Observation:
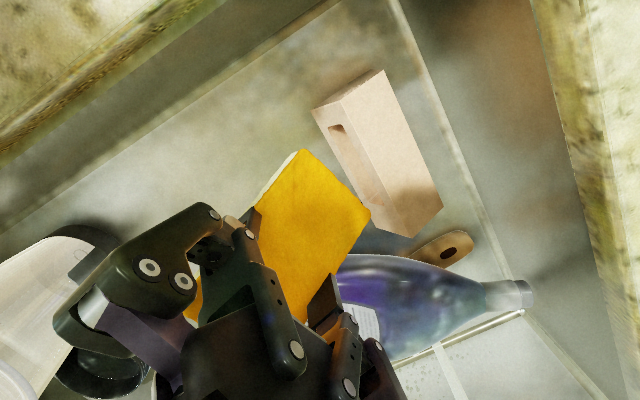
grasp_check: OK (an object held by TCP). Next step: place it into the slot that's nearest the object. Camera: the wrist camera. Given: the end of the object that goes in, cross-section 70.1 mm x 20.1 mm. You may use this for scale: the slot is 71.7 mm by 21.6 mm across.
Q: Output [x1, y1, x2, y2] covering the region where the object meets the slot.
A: [210, 70, 440, 300]
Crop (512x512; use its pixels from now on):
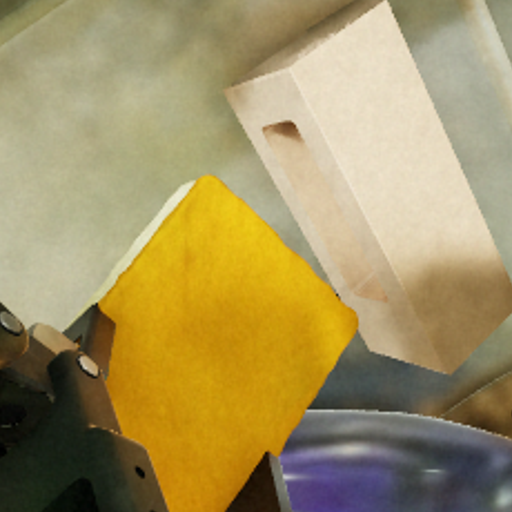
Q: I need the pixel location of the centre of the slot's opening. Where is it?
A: [325, 216]
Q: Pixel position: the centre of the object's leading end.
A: [278, 249]
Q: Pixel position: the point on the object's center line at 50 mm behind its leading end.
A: [185, 380]
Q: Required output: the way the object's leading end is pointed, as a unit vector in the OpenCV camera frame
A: [0.55, -0.77, 0.33]
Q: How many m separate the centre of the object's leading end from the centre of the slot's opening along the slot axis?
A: 0.0256 m
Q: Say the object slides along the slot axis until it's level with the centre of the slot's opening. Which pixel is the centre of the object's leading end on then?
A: [335, 202]
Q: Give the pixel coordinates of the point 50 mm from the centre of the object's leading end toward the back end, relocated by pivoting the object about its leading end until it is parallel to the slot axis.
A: [152, 351]
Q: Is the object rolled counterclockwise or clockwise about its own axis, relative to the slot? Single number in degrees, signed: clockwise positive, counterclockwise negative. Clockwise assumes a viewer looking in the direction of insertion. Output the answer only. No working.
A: -5
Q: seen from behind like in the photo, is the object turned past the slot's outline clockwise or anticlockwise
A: anticlockwise
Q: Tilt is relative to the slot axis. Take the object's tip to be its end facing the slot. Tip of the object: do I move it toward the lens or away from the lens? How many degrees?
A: Toward the lens, 2°
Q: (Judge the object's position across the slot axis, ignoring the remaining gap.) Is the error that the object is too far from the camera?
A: No
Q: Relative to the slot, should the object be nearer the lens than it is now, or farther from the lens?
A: Farther
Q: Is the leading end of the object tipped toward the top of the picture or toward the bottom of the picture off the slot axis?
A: Up
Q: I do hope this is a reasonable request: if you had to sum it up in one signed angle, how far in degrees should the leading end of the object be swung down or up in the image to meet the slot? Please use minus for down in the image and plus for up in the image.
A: -14°
